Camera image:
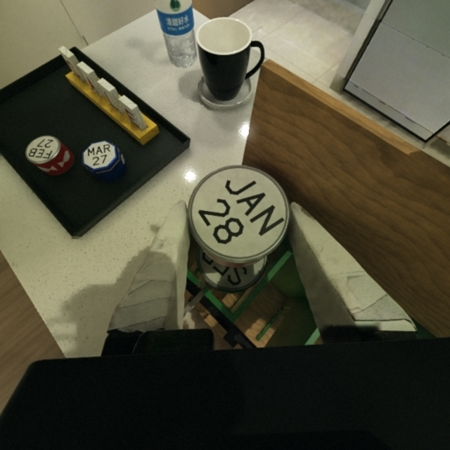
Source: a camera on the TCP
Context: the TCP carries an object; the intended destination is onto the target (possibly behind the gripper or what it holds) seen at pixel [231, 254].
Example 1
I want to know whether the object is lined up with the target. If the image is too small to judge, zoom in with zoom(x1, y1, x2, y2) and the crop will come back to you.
zoom(150, 130, 350, 330)
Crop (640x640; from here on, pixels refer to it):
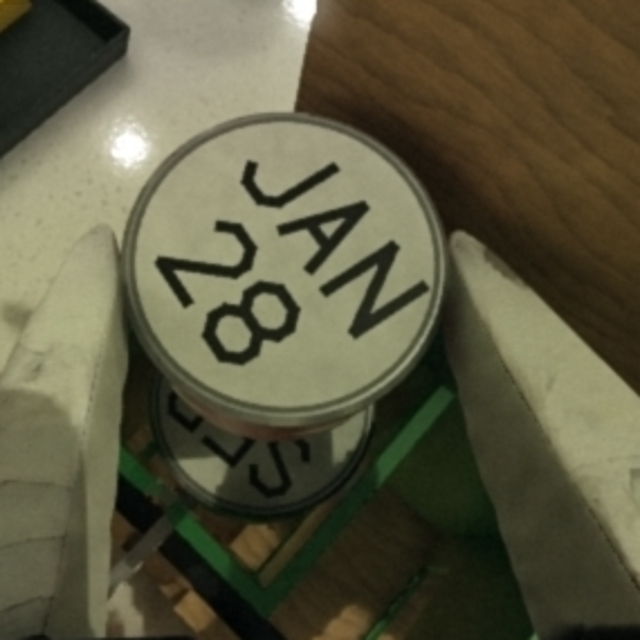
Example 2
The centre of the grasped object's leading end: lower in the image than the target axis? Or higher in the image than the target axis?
Higher
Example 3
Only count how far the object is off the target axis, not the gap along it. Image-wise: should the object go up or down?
Down
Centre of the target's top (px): (260, 399)
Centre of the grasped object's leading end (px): (276, 312)
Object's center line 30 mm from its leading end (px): (282, 268)
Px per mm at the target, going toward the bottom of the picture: 4.2
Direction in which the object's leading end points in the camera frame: [0.01, 0.26, 0.97]
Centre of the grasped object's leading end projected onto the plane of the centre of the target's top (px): (272, 340)
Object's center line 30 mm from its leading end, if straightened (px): (283, 256)
